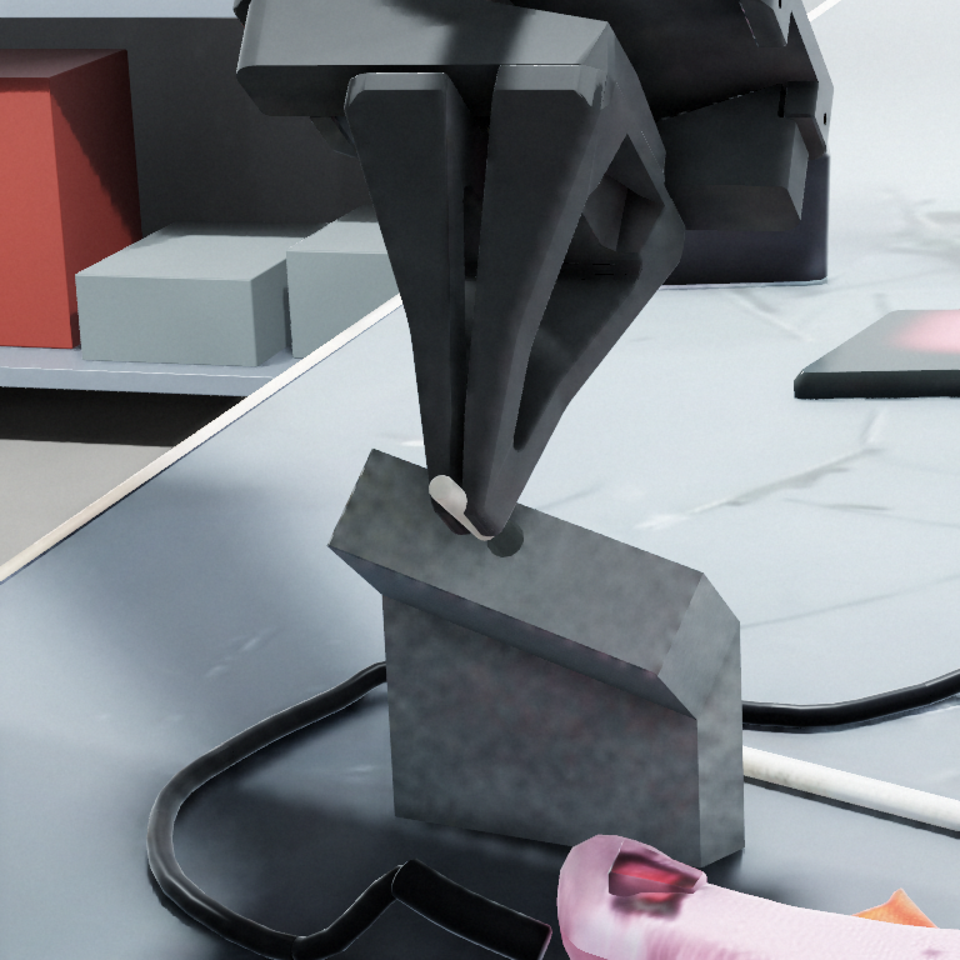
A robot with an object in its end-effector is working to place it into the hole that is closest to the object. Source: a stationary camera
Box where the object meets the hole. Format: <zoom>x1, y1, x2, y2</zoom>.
<zoom>430, 460, 560, 590</zoom>
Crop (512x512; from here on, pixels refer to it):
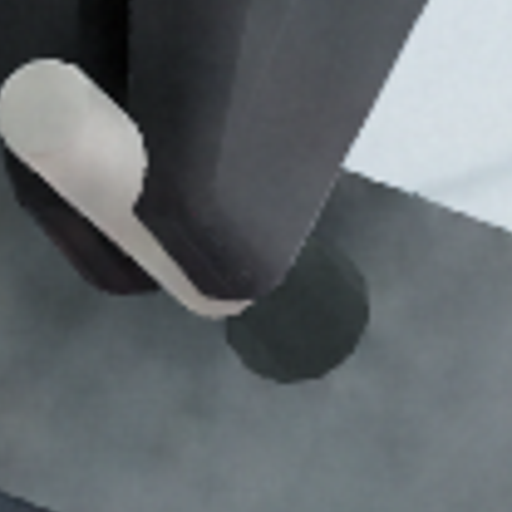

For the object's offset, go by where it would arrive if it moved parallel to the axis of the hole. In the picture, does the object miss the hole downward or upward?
It misses downward in the picture.

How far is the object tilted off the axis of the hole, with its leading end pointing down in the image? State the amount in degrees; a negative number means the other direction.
-1

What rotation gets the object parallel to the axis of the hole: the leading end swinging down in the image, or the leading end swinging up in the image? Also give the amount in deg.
down, 1 degree
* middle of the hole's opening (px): (296, 310)
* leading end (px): (223, 273)
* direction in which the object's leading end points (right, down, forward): [0.29, 0.28, 0.92]
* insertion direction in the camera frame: [0.27, 0.30, 0.91]
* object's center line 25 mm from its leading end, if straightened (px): (70, 110)
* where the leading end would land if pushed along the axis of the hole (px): (287, 342)
